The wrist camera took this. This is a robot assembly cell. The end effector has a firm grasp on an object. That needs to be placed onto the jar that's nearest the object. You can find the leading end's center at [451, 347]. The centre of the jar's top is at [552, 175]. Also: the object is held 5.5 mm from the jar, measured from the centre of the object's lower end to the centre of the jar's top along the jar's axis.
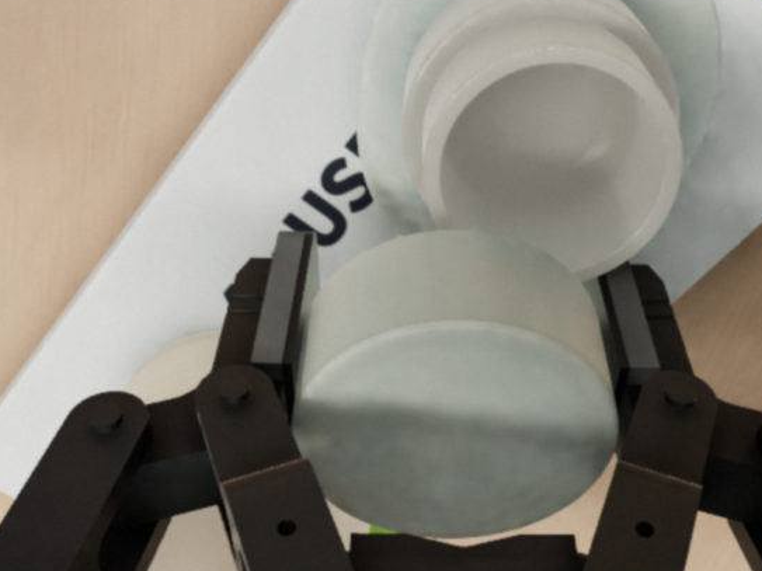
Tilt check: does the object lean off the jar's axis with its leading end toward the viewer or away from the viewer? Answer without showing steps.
toward
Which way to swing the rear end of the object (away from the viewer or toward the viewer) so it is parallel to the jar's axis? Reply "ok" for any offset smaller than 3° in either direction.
toward
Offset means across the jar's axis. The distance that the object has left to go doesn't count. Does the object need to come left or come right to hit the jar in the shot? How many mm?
Right, 21.5 mm
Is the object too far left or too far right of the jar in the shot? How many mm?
Left, 21.5 mm
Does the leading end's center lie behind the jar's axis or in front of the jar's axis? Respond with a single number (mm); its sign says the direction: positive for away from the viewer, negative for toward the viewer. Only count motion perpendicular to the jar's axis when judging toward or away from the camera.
28.2
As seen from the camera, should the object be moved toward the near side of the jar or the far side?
near
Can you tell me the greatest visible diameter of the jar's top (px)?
263
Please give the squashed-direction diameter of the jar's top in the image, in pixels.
239
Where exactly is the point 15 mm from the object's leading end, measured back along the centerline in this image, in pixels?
[453, 408]
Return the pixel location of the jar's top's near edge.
[539, 44]
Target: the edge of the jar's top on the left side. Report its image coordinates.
[422, 194]
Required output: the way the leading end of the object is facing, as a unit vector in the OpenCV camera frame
[-0.02, -0.67, 0.74]
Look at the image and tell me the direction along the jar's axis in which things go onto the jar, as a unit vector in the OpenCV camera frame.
[-0.02, -0.52, 0.85]
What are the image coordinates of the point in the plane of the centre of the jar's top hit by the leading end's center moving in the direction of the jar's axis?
[451, 330]
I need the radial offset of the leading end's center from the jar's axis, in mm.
35.4
